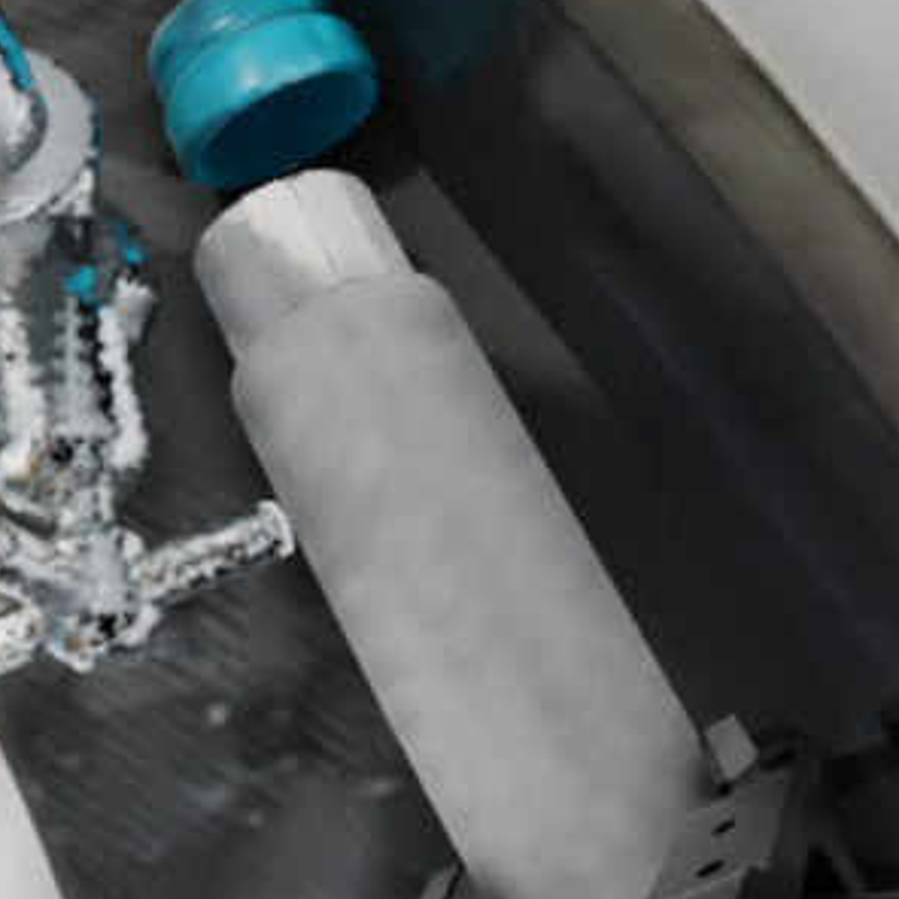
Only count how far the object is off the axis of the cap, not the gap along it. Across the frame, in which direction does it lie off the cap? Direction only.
left
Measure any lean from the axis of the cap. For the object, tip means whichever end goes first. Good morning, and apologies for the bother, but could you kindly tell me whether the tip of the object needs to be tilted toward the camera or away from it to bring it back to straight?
Toward
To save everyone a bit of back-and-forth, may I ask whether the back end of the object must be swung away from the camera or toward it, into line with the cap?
Away
